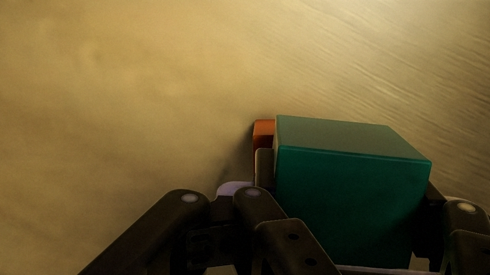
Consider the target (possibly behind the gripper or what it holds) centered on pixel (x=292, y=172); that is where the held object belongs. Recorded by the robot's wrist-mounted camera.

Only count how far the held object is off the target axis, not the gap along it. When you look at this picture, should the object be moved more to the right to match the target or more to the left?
left
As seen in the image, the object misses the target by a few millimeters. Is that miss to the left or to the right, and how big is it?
To the right, 14.6 mm
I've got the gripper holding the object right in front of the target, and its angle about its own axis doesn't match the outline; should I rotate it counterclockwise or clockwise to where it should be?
Rotate it 7° counterclockwise.
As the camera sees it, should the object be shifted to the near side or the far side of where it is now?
the far side
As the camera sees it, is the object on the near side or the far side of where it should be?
the near side
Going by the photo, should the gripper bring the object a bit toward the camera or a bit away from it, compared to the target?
A bit away from the camera, 1.1 mm.
